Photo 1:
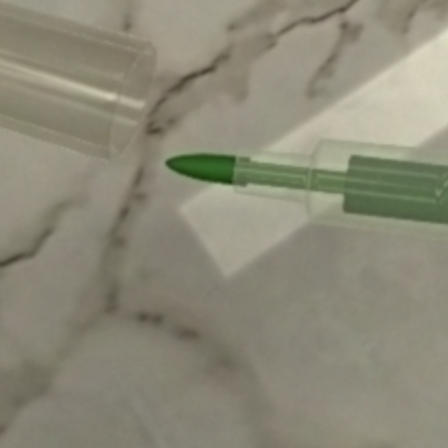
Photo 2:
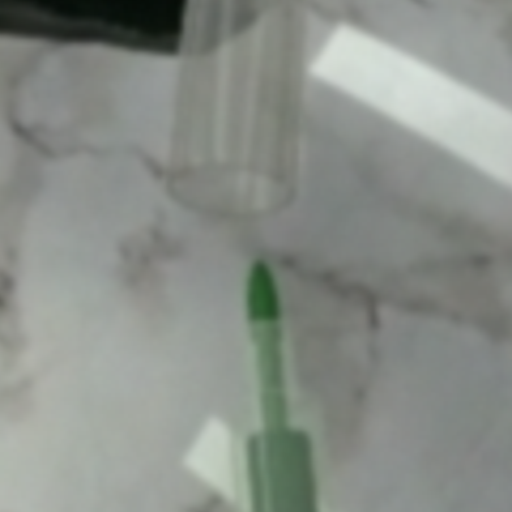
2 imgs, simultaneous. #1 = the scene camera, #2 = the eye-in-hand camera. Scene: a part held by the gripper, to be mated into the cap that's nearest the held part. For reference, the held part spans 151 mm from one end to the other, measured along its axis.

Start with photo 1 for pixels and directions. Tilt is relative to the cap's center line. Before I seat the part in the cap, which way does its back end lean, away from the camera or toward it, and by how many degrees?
Away from the camera, by 2 degrees.
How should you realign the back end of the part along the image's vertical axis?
Tilt it down
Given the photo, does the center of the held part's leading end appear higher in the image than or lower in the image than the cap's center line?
lower
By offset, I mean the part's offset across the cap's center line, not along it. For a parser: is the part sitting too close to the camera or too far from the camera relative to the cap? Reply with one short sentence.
It is too far from the camera.
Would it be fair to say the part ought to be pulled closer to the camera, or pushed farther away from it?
pulled
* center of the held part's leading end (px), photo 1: (164, 162)
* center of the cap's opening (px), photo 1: (133, 102)
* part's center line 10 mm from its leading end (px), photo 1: (279, 175)
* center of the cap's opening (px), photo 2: (231, 191)
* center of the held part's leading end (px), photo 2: (258, 259)
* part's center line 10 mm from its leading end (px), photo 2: (270, 369)
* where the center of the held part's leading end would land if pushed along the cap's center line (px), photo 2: (260, 234)
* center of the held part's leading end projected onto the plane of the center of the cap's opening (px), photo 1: (138, 155)
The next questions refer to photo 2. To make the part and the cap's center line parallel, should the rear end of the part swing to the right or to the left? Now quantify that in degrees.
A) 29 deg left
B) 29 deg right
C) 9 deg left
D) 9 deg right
C
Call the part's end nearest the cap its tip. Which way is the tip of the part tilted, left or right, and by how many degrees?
Left, 9 degrees
